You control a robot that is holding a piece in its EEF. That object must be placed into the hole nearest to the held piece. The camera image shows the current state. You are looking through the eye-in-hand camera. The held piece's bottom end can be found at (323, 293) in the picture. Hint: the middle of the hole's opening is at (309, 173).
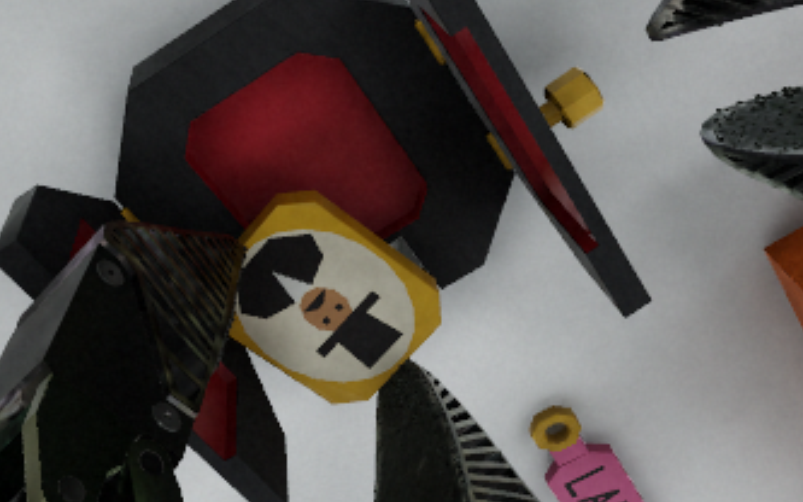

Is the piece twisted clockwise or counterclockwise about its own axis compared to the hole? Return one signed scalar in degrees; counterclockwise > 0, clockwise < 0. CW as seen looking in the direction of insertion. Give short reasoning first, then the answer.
Across its leading end, its midline runs from (240, 235) to (400, 347)
Matched to the hole, that would run from (263, 215) to (378, 365)
So it's rolled about 17° counterclockwise
=> 17
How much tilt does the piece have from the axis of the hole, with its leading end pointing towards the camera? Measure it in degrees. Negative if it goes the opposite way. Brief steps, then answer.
If it were straight, the piece would be seen about 37° from end-on
It's seen about 29° from end-on
Its rear end leans 37 - 29 = 8° closer to the camera, so its leading end points farther from the camera
=> -8
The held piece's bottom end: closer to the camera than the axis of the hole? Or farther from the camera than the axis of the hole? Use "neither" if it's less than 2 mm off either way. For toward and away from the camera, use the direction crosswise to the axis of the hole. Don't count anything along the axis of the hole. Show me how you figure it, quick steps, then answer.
Leading end at (323, 293), hole at (309, 173)
Gap along the axis ≈ 4.3 mm
Pushed straight in, it lands at (321, 282)
Its miss has a component of 108.7 px farther from the camera
Scale that way ≈ 3.7 px/mm
Offset = 108.7 / 3.7 = 29.4 mm
=> Farther
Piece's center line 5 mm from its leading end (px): (324, 303)
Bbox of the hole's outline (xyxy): [186, 57, 426, 276]
